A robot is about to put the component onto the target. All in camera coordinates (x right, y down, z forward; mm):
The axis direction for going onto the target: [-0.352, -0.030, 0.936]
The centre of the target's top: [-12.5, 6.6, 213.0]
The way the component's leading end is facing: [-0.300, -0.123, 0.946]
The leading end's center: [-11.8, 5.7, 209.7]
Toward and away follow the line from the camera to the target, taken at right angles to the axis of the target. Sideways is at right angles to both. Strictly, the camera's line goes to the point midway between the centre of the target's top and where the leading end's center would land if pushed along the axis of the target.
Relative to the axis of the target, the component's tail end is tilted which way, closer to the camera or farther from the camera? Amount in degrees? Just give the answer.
Closer, 2 degrees

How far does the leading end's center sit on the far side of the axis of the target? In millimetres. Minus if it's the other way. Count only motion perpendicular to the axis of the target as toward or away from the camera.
-1

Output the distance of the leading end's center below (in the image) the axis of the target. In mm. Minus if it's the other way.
-1

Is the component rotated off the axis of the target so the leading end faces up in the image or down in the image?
Up
